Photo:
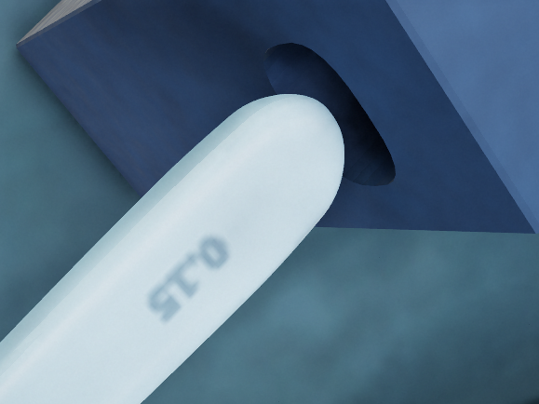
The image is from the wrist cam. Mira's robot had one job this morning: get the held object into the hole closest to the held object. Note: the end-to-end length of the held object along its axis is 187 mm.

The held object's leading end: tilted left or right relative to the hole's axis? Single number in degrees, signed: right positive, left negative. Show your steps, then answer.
Leading end at [330, 114]
30 mm back along its center line: [121, 312]
If it were straight, that would be at [135, 319]
The difference has a component of 15.8 px left
At about 9.86 px/mm, that's 15.8 / 9.86 = 1.6 mm
Its back end leans asin(1.6 / 30) = 3° that way, so its leading end points right
Final answer: 3

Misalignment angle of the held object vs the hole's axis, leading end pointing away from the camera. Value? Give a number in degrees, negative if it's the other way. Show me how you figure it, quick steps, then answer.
If it were straight, the held object would be seen about 61° from end-on
It's seen about 68° from end-on
Its back end leans 68 - 61 = 7° away from the camera, so its leading end points towards the camera
Final answer: -7

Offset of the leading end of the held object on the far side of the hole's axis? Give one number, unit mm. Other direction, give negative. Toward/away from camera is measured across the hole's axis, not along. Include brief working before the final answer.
Leading end at [330, 114], hole at [328, 117]
Gap along the axis ≈ 1.4 mm
Pushed straight in, it lands at [339, 105]
Its miss has a component of 16.4 px towards the camera
Scale that way ≈ 4.93 px/mm
Offset = 16.4 / 4.93 = 3.3 mm
Final answer: -3.3
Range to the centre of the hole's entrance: 10.6 cm
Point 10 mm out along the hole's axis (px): [267, 181]
